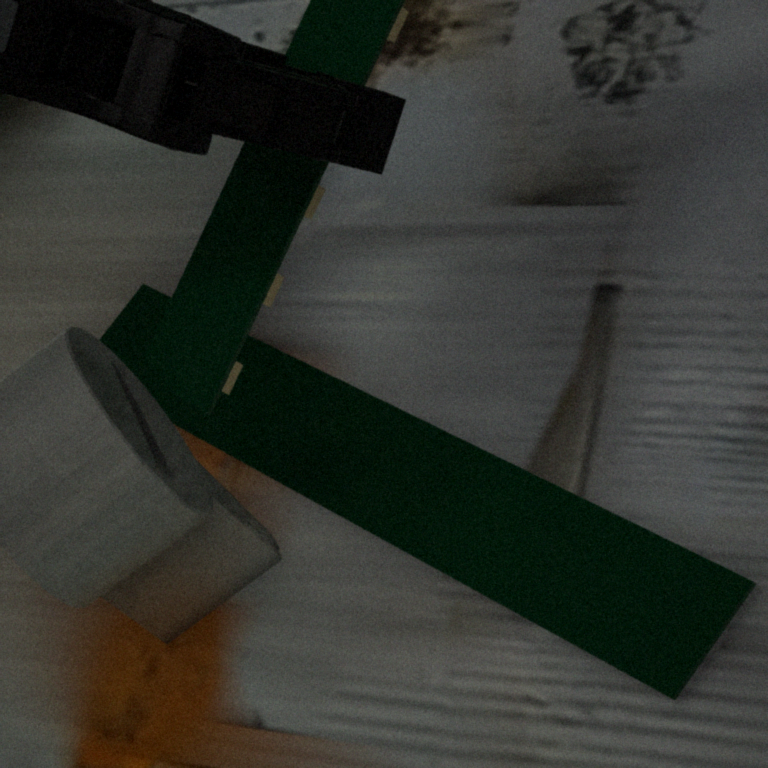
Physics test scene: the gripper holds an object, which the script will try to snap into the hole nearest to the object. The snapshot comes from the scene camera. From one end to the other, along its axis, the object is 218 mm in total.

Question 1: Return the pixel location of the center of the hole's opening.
(141, 419)
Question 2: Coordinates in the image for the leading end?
(176, 394)
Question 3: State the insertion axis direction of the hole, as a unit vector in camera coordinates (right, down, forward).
[-0.80, 0.59, 0.12]
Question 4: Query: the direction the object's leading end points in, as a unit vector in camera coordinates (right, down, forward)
[-0.43, 0.90, 0.06]
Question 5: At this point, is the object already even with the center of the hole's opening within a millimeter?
no
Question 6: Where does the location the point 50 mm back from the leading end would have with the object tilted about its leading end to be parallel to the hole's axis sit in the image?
(349, 264)
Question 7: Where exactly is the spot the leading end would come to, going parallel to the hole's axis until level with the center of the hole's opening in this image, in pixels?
(142, 420)
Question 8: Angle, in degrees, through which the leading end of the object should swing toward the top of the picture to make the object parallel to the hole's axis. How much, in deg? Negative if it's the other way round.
28
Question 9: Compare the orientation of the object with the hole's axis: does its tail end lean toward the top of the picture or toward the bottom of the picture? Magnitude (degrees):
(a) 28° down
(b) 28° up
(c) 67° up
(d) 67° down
b
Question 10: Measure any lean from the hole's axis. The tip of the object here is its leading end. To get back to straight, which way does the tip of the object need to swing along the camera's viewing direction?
Away from the camera
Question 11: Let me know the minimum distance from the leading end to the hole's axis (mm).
0.4 mm
